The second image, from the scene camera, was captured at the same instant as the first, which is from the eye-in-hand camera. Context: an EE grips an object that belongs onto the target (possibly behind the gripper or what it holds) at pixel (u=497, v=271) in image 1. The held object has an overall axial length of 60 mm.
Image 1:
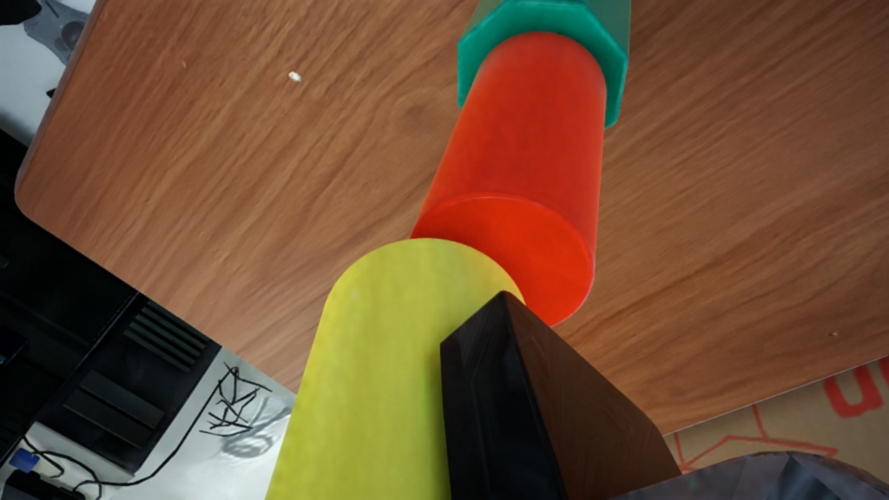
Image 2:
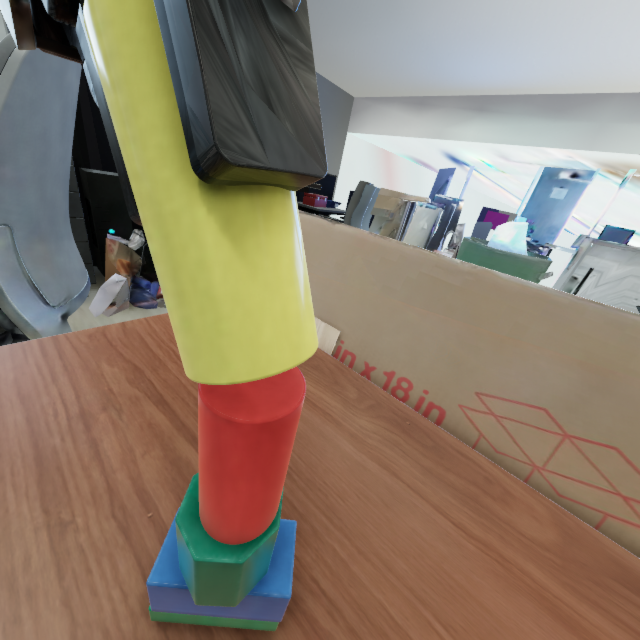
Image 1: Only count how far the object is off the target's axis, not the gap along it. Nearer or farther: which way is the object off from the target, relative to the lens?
Farther
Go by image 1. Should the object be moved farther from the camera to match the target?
No
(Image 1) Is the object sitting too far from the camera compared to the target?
Yes
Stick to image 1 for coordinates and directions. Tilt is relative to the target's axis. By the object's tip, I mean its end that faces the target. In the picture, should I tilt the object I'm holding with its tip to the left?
No
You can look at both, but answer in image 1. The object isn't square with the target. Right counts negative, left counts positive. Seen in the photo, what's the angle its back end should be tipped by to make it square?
10°
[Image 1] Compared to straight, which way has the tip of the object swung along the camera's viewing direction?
Away from the camera
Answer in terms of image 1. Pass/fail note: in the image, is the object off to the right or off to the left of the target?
Off to the left
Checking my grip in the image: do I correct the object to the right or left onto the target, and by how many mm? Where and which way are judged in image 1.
Right, 8 mm
